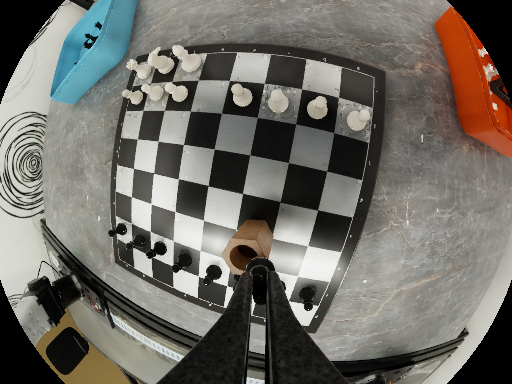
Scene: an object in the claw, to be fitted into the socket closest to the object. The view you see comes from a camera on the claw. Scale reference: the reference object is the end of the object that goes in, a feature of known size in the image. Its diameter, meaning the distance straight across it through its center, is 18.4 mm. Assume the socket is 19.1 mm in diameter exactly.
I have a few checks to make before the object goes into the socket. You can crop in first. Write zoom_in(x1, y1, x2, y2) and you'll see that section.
zoom_in(210, 220, 330, 340)
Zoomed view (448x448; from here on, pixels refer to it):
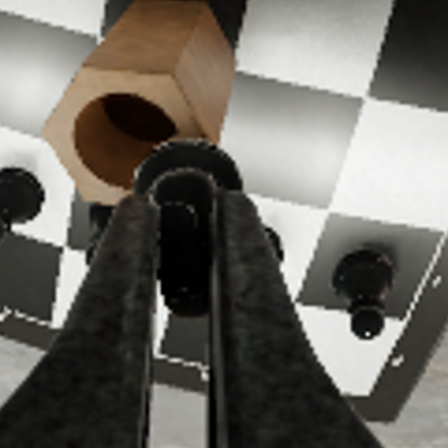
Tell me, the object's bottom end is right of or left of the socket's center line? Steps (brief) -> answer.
Leading end at (188, 180), socket at (125, 142)
Gap along the axis ≈ 1.5 mm
Pushed straight in, it lands at (189, 175)
Its miss has a component of 71.9 px right
Scale that way ≈ 5.81 px/mm
Offset = 71.9 / 5.81 = 12.4 mm
=> Right
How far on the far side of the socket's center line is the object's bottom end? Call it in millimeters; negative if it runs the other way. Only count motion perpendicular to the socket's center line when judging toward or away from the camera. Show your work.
Leading end at (188, 180), socket at (125, 142)
Gap along the axis ≈ 1.5 mm
Pushed straight in, it lands at (189, 175)
Its miss has a component of 7.7 px away from the camera
Scale that way ≈ 4.89 px/mm
Offset = 7.7 / 4.89 = 1.6 mm
=> 1.6
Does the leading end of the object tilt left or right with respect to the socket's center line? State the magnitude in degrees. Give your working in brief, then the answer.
Leading end at (188, 180)
30 mm back along its center line: (184, 292)
If it were straight, that would be at (154, 288)
The difference has a component of 28.9 px right
At about 7.47 px/mm, that's 28.9 / 7.47 = 3.9 mm
Its back end leans asin(3.9 / 30) = 7° that way, so its leading end points left
=> Left, 7 degrees
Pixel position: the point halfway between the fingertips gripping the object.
(186, 226)
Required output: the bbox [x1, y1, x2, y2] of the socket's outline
[72, 92, 180, 189]
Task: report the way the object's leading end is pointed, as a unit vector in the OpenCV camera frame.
[0.04, -0.14, 0.99]
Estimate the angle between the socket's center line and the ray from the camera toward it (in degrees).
31 degrees
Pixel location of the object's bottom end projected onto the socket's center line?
(123, 146)
